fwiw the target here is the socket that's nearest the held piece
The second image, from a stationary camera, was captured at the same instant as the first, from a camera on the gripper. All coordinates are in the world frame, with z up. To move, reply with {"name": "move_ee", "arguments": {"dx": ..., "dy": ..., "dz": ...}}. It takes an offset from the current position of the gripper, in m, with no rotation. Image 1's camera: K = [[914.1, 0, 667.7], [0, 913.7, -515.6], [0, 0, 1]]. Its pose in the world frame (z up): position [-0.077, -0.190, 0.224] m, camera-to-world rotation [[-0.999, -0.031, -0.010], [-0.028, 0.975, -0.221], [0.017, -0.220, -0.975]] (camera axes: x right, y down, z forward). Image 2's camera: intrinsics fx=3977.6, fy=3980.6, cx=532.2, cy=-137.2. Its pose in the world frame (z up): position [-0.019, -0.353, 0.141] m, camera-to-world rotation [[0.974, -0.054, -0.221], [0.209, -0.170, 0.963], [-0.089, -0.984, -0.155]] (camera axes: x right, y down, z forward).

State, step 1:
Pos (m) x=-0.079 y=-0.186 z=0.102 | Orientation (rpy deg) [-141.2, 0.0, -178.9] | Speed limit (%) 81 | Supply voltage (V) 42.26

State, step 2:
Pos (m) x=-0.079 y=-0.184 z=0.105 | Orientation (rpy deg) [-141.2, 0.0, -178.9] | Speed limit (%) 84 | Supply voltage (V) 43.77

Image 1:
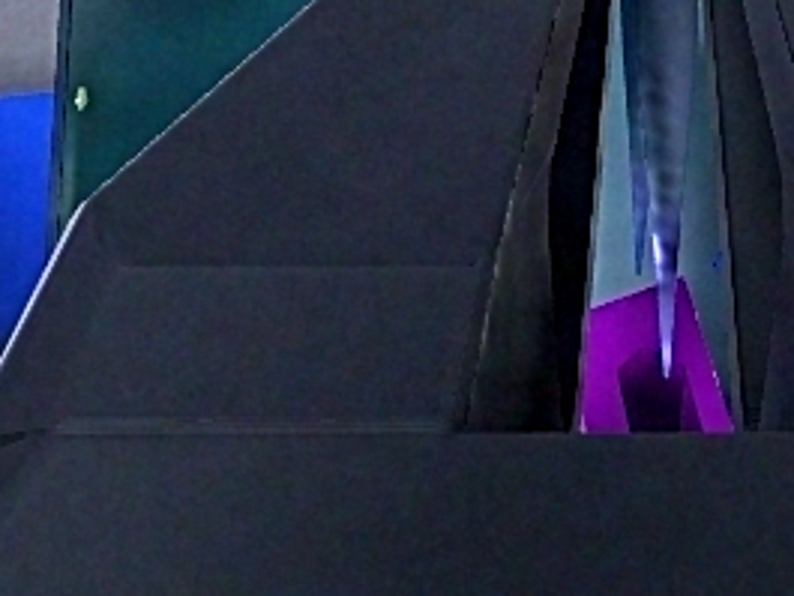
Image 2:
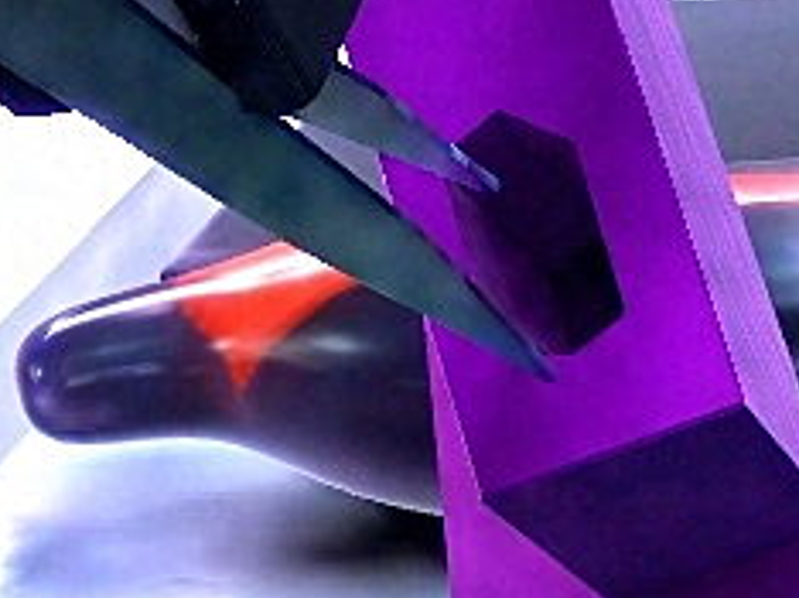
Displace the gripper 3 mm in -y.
{"name": "move_ee", "arguments": {"dx": 0.000, "dy": -0.003, "dz": 0.000}}
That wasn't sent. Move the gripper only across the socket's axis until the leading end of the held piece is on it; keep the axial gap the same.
{"name": "move_ee", "arguments": {"dx": -0.002, "dy": 0.003, "dz": 0.005}}
